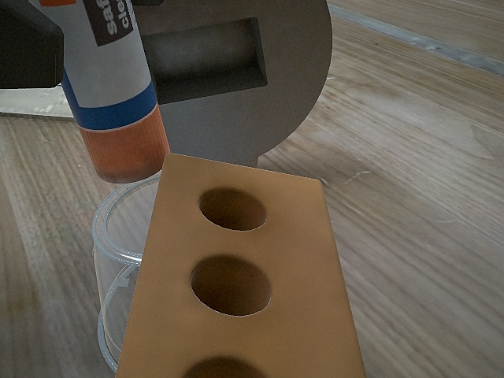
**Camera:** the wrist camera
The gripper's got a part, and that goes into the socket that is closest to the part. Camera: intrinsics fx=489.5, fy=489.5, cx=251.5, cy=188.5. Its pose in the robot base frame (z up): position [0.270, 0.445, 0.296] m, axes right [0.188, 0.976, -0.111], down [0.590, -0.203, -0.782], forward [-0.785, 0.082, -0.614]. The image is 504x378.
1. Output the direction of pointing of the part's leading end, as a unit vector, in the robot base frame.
[-0.98, 0.18, -0.02]

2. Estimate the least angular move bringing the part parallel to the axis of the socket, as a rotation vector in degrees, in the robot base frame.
[0, 1, 10]

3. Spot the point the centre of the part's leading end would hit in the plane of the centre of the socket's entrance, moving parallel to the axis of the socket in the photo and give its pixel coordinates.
(206, 84)

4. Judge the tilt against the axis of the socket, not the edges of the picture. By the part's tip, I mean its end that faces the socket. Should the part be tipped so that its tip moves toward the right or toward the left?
Its tip should move toward the left.

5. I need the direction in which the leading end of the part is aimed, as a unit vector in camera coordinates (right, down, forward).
[-0.01, -0.60, 0.80]

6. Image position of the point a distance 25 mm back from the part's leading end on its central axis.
(238, 255)

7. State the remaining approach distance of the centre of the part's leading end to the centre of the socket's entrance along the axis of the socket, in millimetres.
92 mm

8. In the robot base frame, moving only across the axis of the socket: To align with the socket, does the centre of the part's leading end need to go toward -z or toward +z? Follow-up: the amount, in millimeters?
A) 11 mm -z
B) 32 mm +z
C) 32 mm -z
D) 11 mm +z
D

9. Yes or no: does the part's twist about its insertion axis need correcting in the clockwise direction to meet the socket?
No

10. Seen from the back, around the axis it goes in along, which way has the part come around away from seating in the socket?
Clockwise

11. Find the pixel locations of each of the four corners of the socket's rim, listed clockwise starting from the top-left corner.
(136, 36), (261, 15), (267, 85), (154, 105)

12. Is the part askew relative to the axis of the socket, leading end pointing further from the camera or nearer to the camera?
Further

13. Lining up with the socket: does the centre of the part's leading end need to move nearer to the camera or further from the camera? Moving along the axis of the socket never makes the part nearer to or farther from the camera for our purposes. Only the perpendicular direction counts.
Nearer

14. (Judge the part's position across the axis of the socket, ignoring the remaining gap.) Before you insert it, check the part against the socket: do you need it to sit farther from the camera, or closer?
Closer

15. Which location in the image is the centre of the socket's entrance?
(206, 62)

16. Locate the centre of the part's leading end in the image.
(239, 202)

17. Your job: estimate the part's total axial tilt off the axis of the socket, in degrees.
10°
